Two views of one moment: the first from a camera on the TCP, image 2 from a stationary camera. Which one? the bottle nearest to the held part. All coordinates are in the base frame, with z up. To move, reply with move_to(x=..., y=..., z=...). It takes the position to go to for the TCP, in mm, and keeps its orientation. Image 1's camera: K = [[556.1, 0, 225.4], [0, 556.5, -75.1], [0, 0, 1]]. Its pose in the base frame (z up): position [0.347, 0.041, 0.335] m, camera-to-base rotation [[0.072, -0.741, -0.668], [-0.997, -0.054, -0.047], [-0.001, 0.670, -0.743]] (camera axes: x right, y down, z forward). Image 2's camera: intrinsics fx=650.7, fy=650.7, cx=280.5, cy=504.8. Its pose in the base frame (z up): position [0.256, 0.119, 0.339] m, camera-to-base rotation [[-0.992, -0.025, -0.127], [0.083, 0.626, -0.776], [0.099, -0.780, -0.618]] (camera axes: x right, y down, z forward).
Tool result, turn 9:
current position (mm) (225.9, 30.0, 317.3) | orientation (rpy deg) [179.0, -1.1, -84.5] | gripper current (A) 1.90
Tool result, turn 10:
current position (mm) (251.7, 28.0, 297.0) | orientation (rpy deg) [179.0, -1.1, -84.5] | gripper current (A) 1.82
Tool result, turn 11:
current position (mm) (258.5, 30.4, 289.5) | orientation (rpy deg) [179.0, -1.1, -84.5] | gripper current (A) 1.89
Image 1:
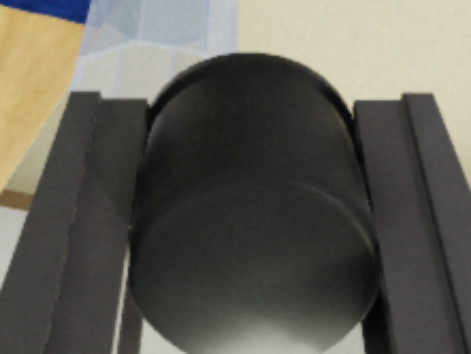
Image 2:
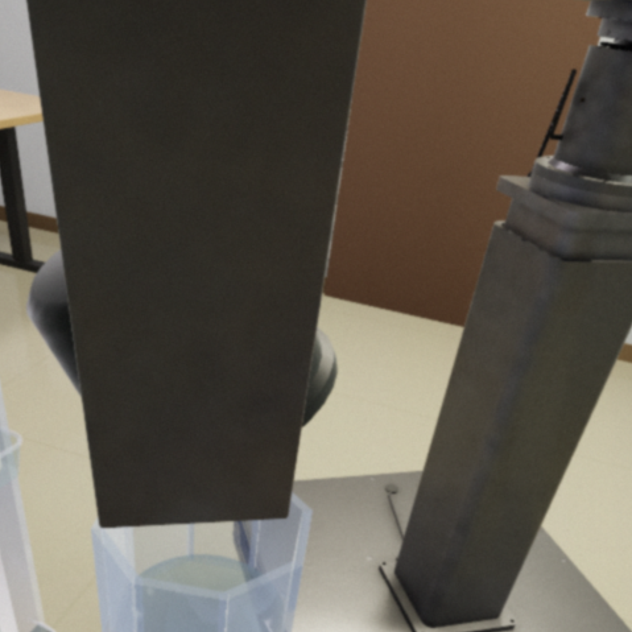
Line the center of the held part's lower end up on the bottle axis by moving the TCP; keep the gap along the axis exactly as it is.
move_to(x=259.9, y=48.0, z=289.5)

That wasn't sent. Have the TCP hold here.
move_to(x=258.5, y=30.4, z=289.5)
